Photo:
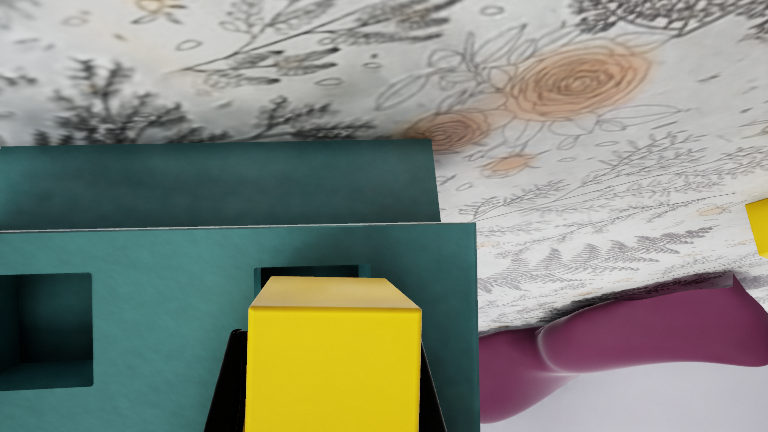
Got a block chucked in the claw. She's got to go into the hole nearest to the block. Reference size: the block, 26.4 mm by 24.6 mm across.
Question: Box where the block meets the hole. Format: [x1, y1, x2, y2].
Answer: [190, 142, 480, 432]
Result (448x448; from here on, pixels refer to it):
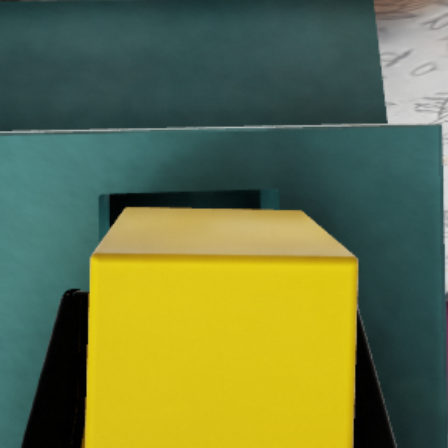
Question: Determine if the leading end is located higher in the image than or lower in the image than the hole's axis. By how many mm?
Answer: 1 mm lower
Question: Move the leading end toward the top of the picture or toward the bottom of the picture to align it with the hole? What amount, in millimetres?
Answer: 1 mm up
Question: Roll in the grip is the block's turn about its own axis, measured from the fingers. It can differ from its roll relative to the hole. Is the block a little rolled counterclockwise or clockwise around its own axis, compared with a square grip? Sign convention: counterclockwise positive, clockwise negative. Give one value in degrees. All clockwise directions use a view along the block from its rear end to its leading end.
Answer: -1
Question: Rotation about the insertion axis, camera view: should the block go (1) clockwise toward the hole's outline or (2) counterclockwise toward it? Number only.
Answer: 2
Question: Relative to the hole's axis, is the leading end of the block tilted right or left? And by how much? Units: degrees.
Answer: 2 deg right
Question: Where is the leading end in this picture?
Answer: (212, 291)
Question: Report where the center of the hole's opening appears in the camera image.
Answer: (191, 275)
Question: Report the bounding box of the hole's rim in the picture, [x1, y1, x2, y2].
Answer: [98, 188, 282, 364]
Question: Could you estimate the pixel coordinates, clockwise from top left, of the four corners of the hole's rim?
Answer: (98, 194), (279, 188), (282, 355), (101, 364)
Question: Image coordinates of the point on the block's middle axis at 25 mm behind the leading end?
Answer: (216, 327)
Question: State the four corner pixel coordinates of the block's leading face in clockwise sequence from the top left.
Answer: (124, 206), (303, 209), (298, 374), (119, 374)
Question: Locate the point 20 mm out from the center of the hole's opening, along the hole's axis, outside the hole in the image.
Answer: (195, 298)
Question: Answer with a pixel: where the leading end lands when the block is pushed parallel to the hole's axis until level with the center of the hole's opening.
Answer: (210, 284)
